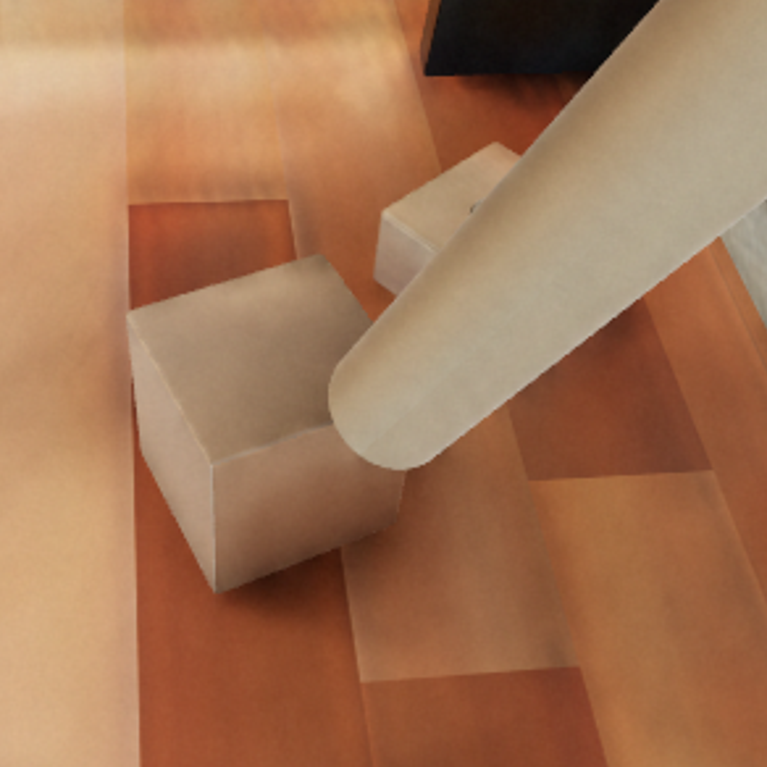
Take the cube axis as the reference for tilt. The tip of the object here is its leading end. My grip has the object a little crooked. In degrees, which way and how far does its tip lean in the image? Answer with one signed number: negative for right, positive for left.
20°

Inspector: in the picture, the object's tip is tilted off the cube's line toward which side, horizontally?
Left

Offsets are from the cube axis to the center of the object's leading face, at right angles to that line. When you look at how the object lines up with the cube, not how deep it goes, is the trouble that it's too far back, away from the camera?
No

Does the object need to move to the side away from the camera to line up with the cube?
Yes

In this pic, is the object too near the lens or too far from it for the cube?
Too near

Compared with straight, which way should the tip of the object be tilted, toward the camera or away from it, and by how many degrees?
Toward the camera, 14°

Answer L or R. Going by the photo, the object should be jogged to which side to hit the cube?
L
